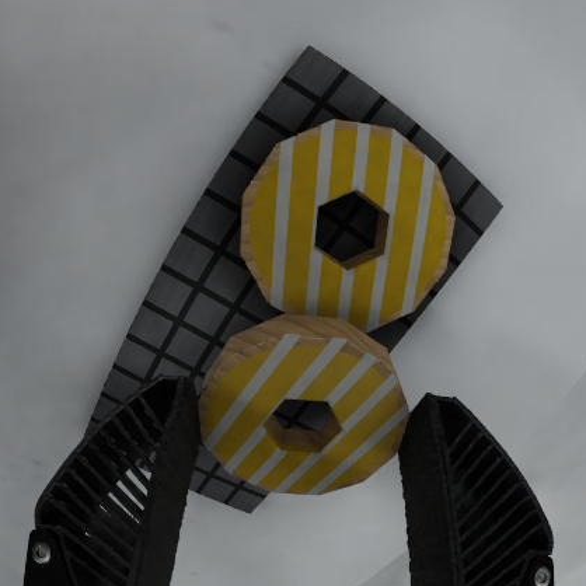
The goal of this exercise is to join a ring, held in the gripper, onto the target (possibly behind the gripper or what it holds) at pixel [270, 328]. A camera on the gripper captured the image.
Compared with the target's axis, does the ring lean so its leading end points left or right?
right

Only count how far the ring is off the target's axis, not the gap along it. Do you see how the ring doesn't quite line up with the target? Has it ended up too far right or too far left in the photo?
It's ended up too far right.

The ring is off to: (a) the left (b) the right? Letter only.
b

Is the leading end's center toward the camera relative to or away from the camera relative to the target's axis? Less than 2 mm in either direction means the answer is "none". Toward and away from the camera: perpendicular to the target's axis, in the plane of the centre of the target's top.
away

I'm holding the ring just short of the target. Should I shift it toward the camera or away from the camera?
I should shift it toward the camera.

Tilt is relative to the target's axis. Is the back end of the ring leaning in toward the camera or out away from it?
away

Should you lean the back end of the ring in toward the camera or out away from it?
toward
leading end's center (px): [302, 403]
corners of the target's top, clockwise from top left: [308, 43], [505, 206], [250, 515], [81, 440]
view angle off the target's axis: 23 degrees
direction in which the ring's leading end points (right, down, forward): [0.03, -0.57, 0.82]
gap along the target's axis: 14.7 mm
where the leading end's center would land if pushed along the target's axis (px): [297, 377]
